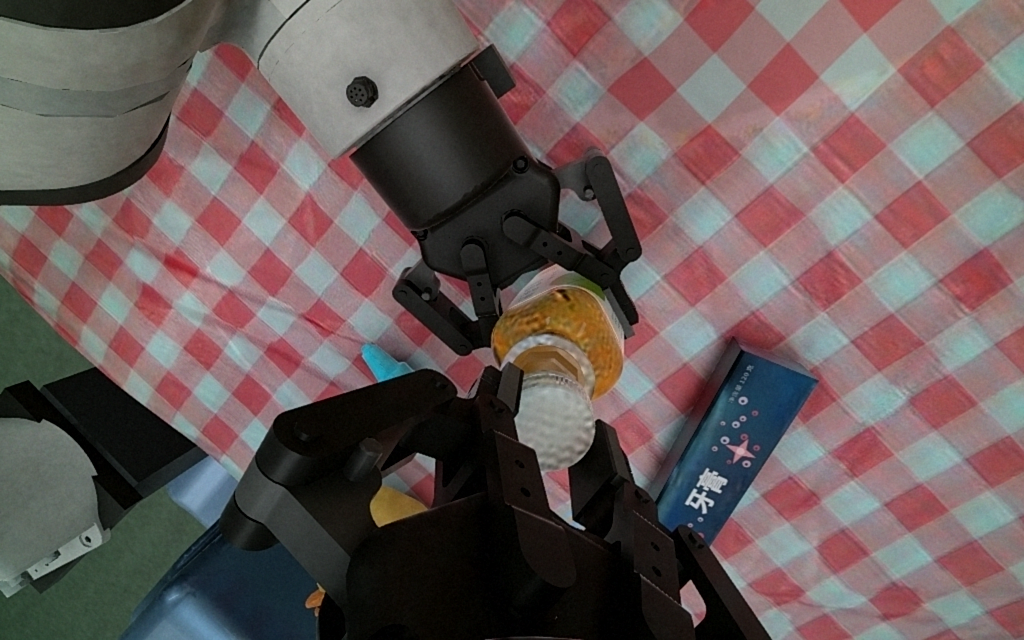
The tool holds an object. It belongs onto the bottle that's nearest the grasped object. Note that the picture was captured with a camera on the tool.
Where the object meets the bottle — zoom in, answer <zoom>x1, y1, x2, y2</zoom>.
<zoom>470, 310, 640, 480</zoom>
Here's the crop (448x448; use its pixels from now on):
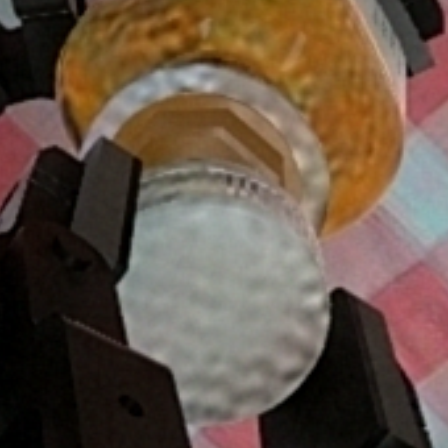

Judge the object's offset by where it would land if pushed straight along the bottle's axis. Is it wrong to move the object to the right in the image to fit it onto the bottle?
Yes

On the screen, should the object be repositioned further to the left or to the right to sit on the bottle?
It should be repositioned further to the left.

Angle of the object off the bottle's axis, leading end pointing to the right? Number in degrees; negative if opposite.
-8

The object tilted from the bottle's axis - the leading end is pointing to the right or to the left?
Left
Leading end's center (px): (199, 272)
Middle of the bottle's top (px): (192, 213)
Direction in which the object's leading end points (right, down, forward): [0.05, -0.27, 0.96]
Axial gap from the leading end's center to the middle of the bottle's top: 17.3 mm
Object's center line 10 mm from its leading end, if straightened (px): (189, 303)
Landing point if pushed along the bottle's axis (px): (213, 223)
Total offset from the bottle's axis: 3.8 mm
